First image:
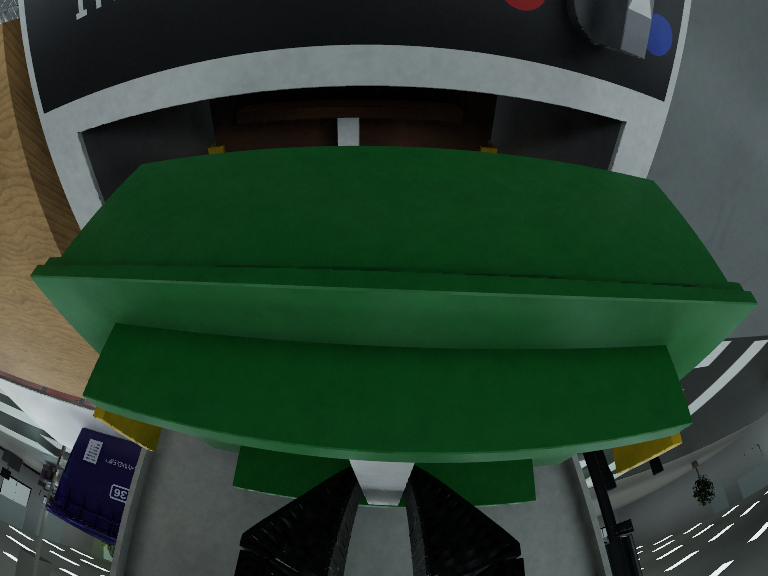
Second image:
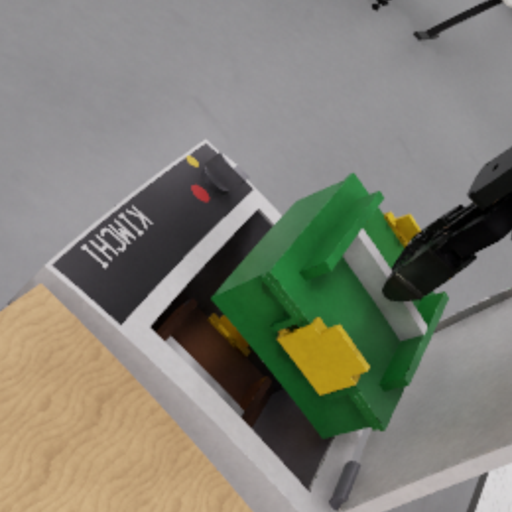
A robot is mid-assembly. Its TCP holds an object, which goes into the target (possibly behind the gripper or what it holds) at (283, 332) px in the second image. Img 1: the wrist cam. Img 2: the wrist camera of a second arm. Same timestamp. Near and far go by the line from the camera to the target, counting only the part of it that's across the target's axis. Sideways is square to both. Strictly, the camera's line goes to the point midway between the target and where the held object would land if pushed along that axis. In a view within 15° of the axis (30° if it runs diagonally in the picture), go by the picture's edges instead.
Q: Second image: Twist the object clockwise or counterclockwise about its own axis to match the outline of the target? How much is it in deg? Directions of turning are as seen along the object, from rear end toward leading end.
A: Clockwise, 1 degree
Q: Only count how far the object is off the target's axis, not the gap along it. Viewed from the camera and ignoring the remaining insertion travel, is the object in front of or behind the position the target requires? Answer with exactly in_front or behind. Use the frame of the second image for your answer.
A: behind
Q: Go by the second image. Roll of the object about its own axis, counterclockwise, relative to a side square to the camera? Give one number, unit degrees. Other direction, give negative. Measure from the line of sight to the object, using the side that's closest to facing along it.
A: 20
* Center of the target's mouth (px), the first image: (345, 269)
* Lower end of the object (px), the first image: (392, 298)
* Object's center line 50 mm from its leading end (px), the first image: (387, 402)
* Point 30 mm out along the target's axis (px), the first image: (342, 313)
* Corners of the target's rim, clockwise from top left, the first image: (76, 132), (626, 121), (527, 361), (184, 364)
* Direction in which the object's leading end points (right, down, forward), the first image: [0.05, -0.75, 0.66]
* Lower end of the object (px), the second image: (309, 310)
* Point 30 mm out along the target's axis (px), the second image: (310, 317)
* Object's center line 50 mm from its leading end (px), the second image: (359, 293)
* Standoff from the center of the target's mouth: 21.4 mm
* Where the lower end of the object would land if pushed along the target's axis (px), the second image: (290, 321)
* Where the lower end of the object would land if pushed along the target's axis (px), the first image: (389, 268)
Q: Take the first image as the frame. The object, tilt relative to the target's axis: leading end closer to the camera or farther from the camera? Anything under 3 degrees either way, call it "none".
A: Closer
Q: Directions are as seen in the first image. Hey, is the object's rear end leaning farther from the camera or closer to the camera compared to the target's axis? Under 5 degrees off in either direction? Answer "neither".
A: Farther
